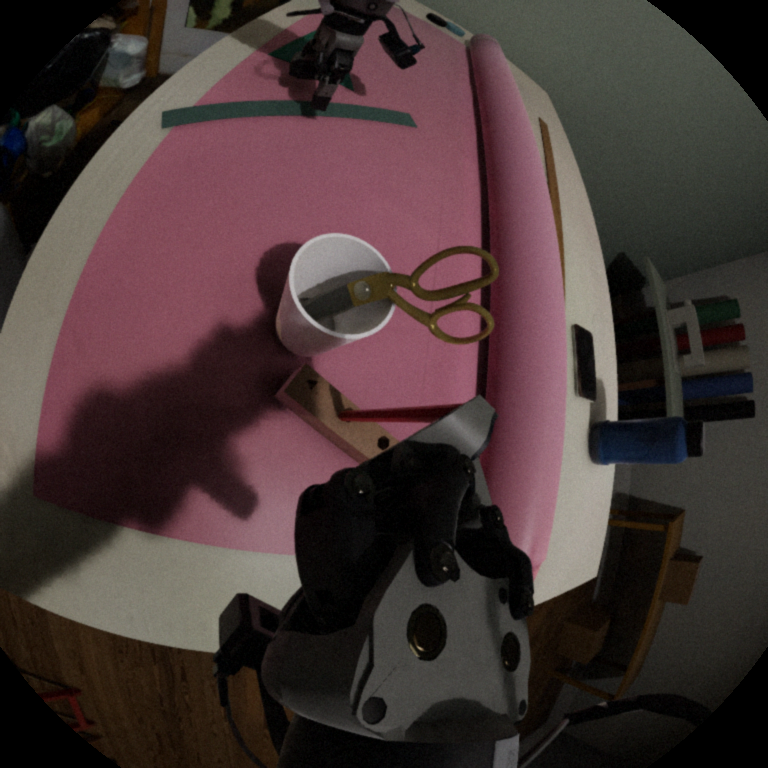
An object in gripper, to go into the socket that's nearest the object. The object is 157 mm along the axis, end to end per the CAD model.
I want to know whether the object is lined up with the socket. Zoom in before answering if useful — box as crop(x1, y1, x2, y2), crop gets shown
crop(290, 360, 390, 460)
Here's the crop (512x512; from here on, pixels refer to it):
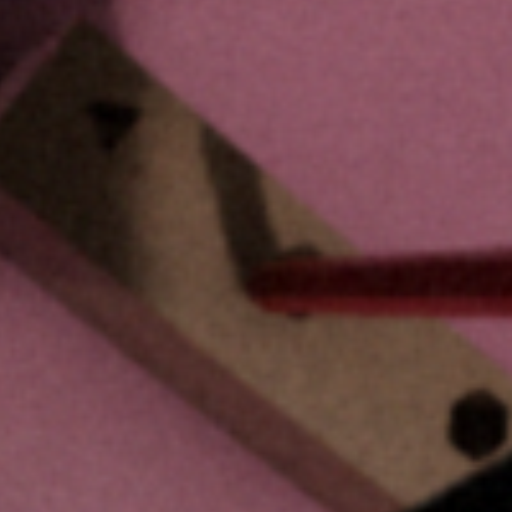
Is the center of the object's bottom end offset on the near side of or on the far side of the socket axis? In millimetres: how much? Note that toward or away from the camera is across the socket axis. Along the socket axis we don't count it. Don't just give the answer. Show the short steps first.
Leading end at (270, 286), socket at (301, 281)
Gap along the axis ≈ 3.3 mm
Pushed straight in, it lands at (263, 287)
Its miss has a component of 38.4 px to the near side
Scale that way ≈ 5.66 px/mm
Offset = 38.4 / 5.66 = 6.8 mm
So: Near side, 6.8 mm
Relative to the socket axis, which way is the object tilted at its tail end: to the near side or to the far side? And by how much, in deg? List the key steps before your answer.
Leading end at (270, 286)
50 mm back along its center line: (404, 284)
If it were straight, that would be at (401, 275)
The difference has a component of 2.2 px to the far side
At about 6.74 px/mm, that's 2.2 / 6.74 = 0.3 mm
Its tail end leans asin(0.3 / 50) = 0° that way
So: 0°
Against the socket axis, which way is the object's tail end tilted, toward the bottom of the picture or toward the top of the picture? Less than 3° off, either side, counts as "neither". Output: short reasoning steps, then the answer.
Leading end at (270, 286)
50 mm back along its center line: (404, 284)
If it were straight, that would be at (401, 275)
The difference has a component of 9.6 px toward the bottom of the picture
At about 7.45 px/mm, that's 9.6 / 7.45 = 1.3 mm
Its tail end leans asin(1.3 / 50) = 1° that way, so its leading end points toward the top of the picture
So: neither
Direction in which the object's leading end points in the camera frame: [-0.48, 0.10, 0.87]
